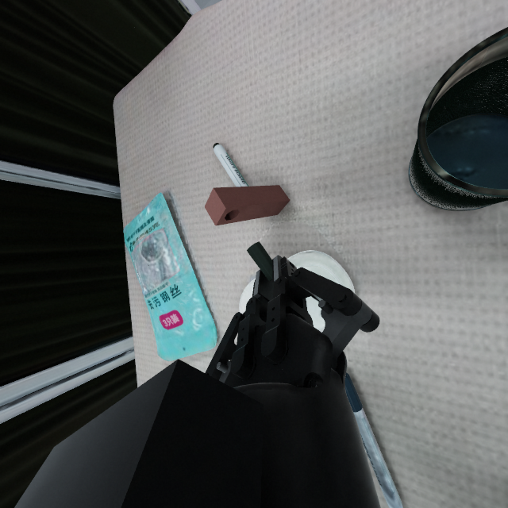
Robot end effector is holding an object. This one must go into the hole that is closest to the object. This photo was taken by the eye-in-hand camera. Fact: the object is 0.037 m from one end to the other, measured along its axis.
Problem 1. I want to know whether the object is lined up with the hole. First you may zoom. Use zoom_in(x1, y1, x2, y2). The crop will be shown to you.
zoom_in(190, 200, 300, 310)
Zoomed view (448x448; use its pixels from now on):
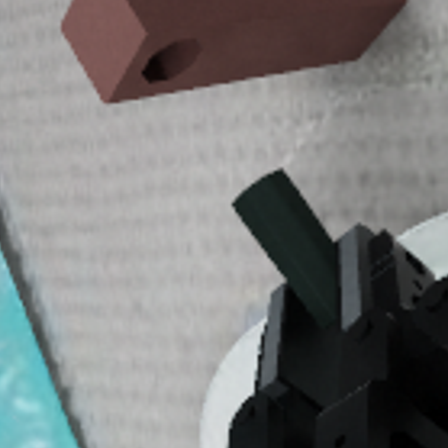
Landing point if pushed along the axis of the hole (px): (176, 57)
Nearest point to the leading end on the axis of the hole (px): (252, 191)

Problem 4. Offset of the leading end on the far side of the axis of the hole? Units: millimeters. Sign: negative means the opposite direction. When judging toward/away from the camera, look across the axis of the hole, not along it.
-0.5
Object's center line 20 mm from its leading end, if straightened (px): (300, 257)
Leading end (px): (257, 187)
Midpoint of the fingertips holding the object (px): (343, 297)

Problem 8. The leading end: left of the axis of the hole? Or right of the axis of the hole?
Right
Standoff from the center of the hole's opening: 40.4 mm
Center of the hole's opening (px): (172, 61)
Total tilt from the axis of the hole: 6°
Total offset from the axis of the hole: 1.6 mm
